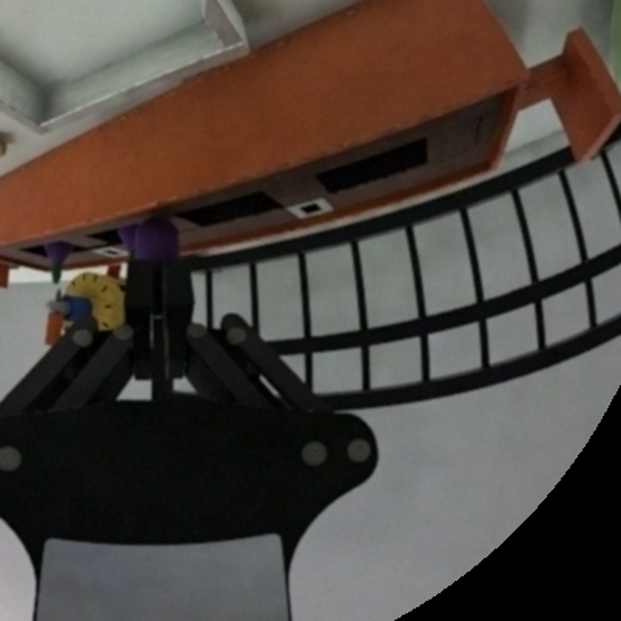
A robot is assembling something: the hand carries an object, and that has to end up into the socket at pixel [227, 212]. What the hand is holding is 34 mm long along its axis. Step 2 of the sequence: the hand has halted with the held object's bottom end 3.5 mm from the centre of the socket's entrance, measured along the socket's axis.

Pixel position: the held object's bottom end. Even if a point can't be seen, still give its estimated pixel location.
(156, 224)
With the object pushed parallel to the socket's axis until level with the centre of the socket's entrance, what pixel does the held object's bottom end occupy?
(157, 214)
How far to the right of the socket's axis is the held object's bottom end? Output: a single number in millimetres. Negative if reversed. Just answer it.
-25
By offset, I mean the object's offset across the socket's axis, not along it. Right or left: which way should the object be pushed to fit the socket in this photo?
It should be pushed to the right.
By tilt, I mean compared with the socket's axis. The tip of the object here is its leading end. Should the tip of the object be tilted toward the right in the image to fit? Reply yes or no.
yes
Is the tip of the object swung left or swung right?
It's swung left.
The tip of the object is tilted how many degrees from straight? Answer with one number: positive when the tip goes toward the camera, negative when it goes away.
-12°
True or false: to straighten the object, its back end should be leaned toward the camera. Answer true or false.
false
